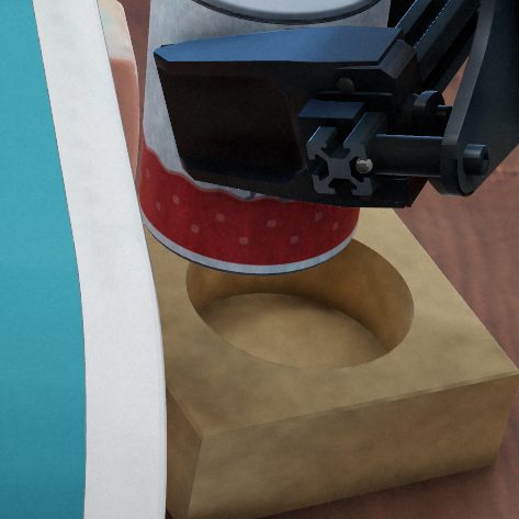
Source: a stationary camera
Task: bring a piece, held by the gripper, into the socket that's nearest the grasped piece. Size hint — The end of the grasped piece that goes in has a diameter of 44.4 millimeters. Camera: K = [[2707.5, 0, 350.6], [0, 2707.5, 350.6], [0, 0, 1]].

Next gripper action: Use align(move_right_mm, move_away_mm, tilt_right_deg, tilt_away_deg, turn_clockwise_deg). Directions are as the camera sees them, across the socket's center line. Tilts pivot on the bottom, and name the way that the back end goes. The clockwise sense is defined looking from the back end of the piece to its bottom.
align(14.0, 23.1, 4, -1, 0)
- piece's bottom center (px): (248,212)
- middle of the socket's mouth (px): (300,293)
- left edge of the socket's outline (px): (187,269)
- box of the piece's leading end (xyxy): [137, 150, 357, 278]
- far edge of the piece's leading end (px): (261,152)
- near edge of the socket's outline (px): (286,365)
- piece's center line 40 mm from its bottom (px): (266,41)
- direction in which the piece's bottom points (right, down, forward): [-0.11, 0.78, 0.61]
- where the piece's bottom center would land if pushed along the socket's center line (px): (221,346)
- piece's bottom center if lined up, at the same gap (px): (329,161)
